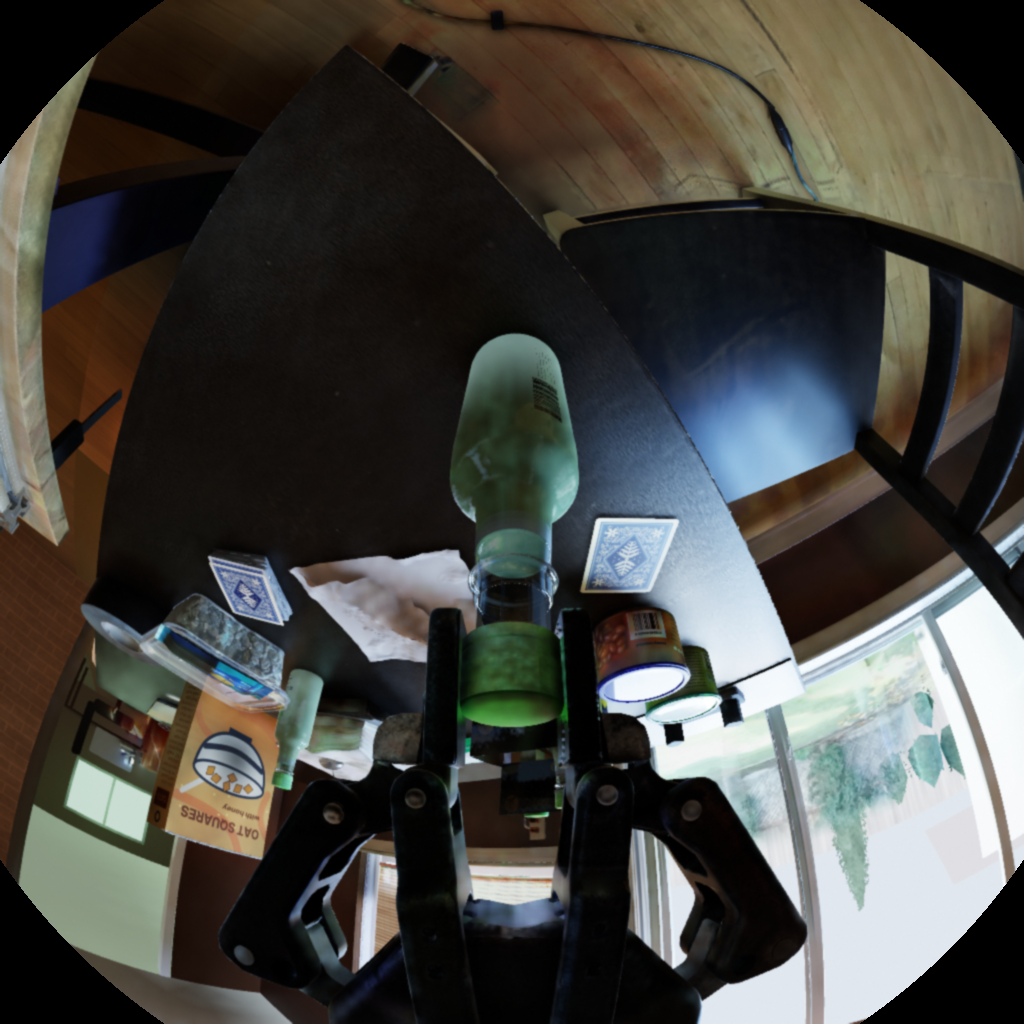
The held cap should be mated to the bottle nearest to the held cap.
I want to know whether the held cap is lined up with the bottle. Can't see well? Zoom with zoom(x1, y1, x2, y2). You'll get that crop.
zoom(420, 590, 600, 770)
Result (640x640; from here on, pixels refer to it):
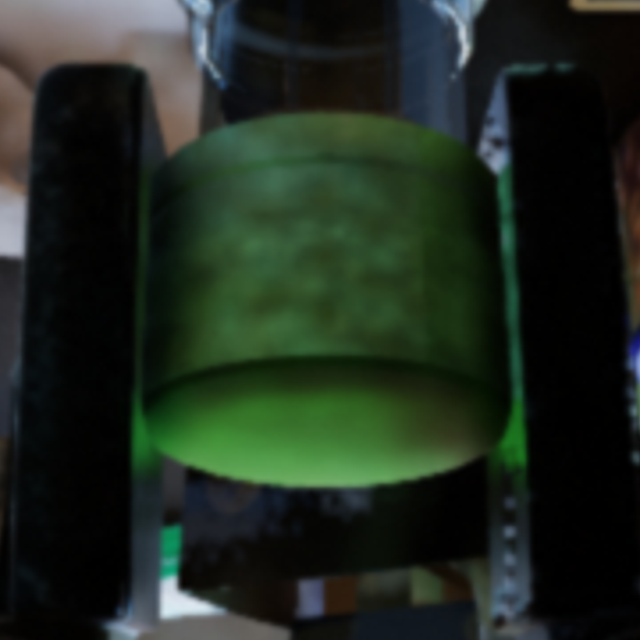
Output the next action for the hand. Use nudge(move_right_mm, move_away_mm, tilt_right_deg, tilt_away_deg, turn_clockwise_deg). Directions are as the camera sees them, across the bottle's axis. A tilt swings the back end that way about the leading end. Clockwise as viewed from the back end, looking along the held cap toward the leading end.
nudge(0.2, 0.0, -1, 0, 0)
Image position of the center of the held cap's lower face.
(324, 203)
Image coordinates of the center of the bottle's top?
(327, 177)
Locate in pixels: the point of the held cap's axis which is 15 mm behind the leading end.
(325, 395)
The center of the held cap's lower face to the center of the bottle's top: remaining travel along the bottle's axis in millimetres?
2 mm
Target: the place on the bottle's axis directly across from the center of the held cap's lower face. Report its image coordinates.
(327, 204)
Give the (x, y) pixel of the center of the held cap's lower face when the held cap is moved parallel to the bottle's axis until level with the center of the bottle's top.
(325, 177)
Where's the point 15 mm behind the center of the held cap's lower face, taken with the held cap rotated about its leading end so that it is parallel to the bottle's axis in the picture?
(321, 395)
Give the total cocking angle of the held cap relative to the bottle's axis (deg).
1°
